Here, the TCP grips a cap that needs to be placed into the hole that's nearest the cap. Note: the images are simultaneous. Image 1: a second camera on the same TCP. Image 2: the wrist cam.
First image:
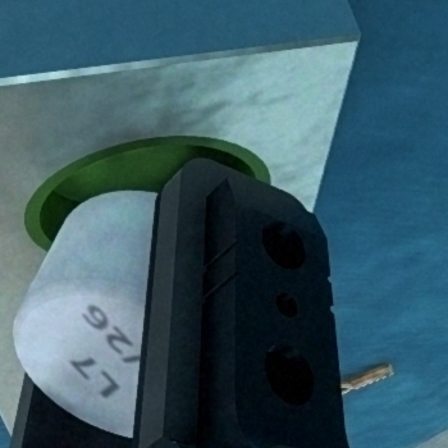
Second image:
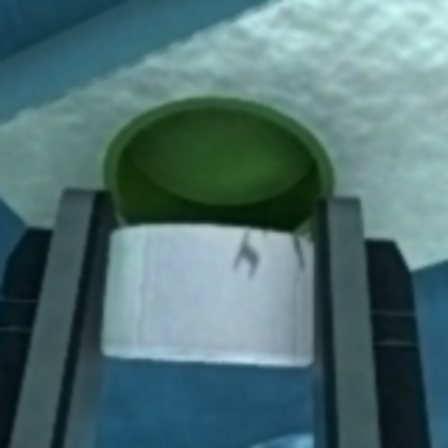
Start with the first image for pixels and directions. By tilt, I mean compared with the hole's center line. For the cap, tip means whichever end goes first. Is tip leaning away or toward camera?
away
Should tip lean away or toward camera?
toward
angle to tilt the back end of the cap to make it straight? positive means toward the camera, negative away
-19°
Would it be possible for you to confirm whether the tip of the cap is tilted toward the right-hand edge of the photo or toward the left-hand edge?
It is tilted toward the right-hand edge.
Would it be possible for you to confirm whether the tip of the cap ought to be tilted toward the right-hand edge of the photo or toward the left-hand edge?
It ought to be tilted toward the left-hand edge.
